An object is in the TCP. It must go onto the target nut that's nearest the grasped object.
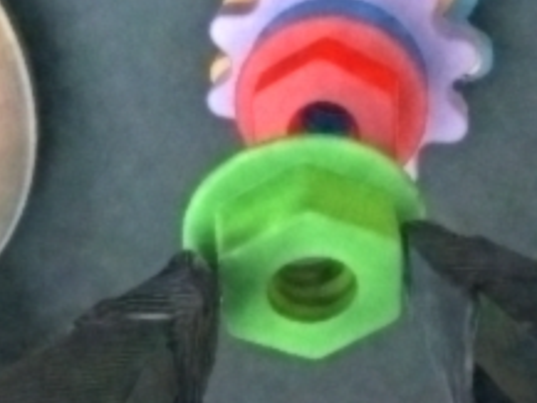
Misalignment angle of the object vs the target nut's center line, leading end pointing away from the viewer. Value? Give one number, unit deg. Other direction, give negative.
-8

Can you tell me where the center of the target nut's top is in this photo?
(323, 135)

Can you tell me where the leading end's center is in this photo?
(303, 227)

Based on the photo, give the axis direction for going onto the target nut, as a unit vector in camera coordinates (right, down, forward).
[0.13, -0.42, 0.90]

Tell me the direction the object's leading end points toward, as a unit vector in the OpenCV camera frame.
[-0.08, -0.59, 0.81]

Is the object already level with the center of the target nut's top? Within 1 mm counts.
no

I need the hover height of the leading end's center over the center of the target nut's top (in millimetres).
30.4

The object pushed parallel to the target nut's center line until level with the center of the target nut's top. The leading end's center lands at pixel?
(325, 136)

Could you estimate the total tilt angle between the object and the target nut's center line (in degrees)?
16
